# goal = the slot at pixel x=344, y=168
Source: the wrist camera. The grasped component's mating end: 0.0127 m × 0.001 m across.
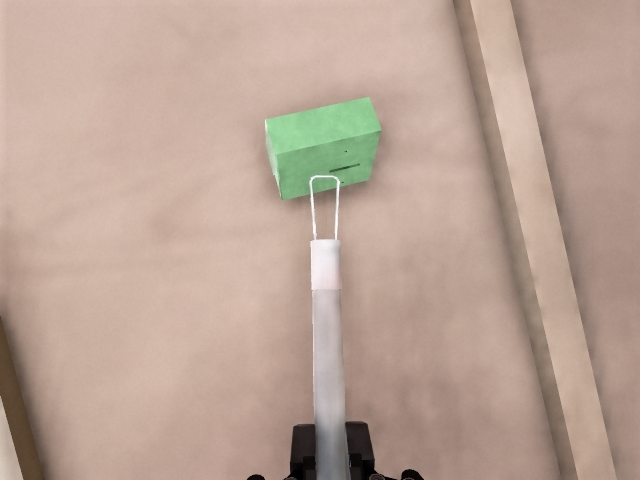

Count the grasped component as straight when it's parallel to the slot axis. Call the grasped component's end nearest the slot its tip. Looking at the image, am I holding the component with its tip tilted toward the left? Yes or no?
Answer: No
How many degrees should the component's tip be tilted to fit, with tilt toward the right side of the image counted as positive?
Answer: -15°
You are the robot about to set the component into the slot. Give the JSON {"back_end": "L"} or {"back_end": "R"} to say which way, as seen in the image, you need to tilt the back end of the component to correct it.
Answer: {"back_end": "R"}
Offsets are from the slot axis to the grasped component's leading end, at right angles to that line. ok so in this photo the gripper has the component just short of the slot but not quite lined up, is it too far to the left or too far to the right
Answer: too far to the left
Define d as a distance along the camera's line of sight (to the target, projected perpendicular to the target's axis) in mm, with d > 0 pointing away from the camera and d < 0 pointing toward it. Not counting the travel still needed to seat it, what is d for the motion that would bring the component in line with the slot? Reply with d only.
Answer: 3.6
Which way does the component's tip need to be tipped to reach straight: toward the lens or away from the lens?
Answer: Away from the lens, by 7°.
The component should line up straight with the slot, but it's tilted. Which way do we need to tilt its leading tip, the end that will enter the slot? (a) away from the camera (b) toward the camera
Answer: a
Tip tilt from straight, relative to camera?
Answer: 7° toward the camera.
